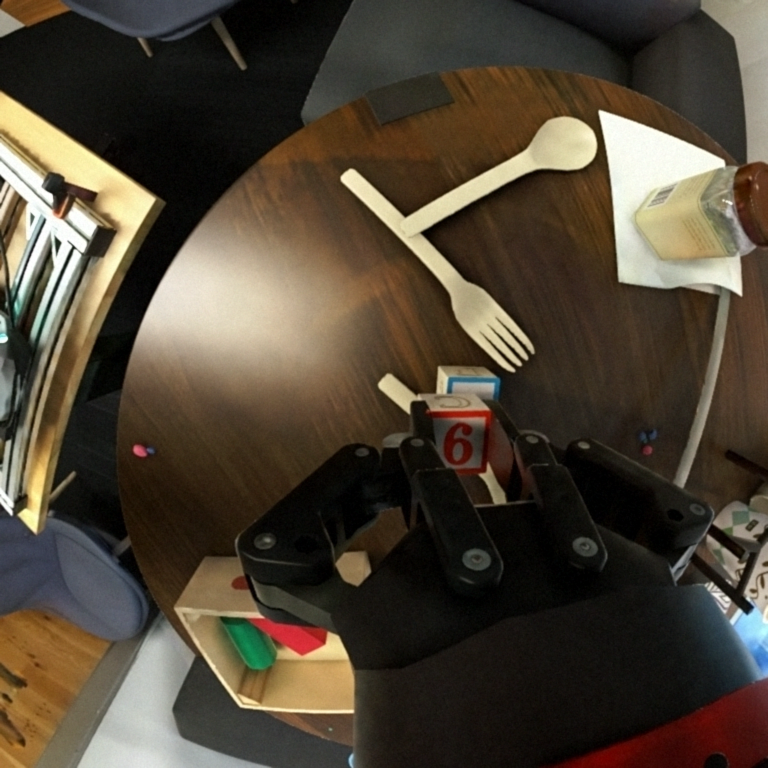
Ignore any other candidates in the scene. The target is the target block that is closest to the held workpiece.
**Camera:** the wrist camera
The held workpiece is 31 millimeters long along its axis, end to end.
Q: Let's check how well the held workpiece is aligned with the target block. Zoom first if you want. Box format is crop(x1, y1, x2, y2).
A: crop(320, 320, 500, 500)
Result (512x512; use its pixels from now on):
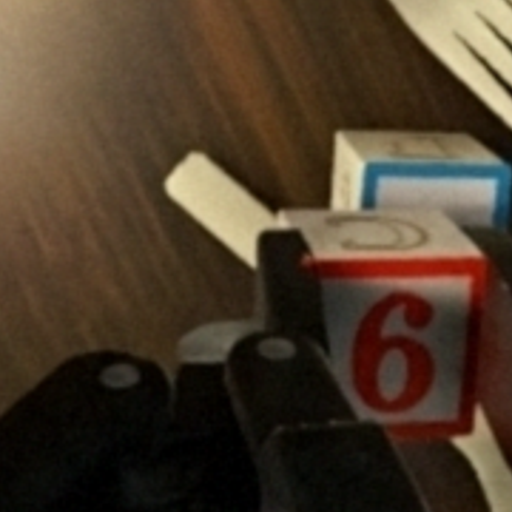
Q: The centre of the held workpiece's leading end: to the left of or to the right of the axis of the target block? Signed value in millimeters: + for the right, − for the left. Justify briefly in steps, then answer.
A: Leading end at x=356, y=289, target block at x=432, y=237
Gap along the axis ≈ 11.6 mm
Pushed straight on, it lands at x=346, y=270
Its miss has a component of 83.9 px to the left
Scale that way ≈ 5.24 px/mm
Offset = 83.9 / 5.24 = 16.0 mm
=> -16.0
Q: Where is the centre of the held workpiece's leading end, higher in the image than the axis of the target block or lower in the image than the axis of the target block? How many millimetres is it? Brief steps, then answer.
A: Leading end at x=356, y=289, target block at x=432, y=237
Gap along the axis ≈ 11.6 mm
Pushed straight on, it lands at x=346, y=270
Its miss has a component of 31.9 px toward the bottom of the picture
Scale that way ≈ 5.16 px/mm
Offset = 31.9 / 5.16 = 6.2 mm
=> Lower, 6.2 mm
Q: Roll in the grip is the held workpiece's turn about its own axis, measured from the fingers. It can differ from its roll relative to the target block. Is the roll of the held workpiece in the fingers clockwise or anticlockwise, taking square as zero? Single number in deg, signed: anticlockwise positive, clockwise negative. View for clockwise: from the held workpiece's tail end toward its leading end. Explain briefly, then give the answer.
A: Across its leading end, its midline runs from x=275, y=290 to x=435, y=289
Square in the fingers, that would run from x=275, y=290 to x=435, y=289
So it's rolled about 0°
=> 0
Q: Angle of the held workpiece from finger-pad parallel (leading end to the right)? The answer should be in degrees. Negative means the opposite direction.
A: 0
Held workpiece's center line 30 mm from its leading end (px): x=387, y=353
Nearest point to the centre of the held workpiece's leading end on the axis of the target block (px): x=447, y=255
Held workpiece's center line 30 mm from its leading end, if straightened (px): x=387, y=352
